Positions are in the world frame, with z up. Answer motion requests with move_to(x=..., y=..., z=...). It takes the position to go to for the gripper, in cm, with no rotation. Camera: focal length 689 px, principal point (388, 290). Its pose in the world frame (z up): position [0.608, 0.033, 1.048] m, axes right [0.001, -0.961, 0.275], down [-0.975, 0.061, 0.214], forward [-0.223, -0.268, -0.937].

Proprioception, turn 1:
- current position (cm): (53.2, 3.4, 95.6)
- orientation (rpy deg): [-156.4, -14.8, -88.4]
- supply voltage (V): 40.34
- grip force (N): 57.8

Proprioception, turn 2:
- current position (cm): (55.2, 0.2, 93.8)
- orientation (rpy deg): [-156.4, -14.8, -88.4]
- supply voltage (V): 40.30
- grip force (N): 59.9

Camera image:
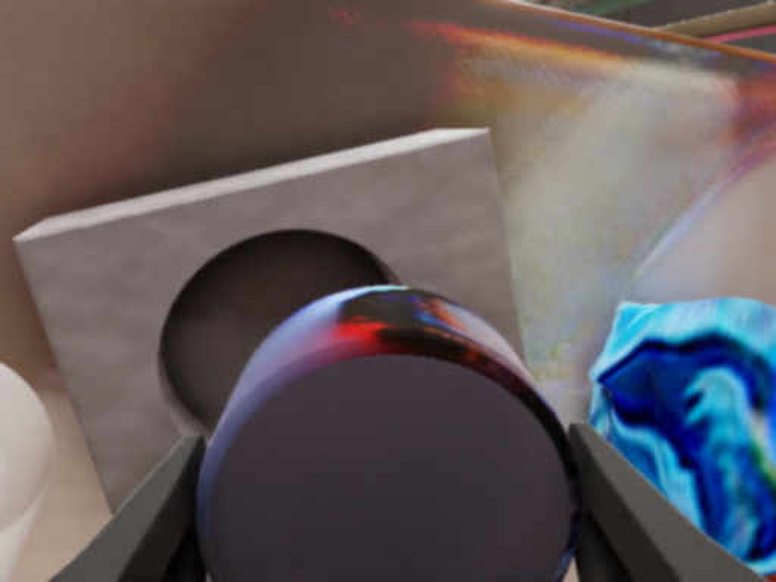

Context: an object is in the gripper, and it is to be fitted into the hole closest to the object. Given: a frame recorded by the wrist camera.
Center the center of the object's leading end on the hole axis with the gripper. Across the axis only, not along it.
move_to(x=55.9, y=1.5, z=93.8)
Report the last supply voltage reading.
40.30 V
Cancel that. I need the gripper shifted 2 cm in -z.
move_to(x=55.2, y=0.2, z=91.8)
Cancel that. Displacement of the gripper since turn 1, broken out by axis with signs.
(2.0, -3.2, -1.8)
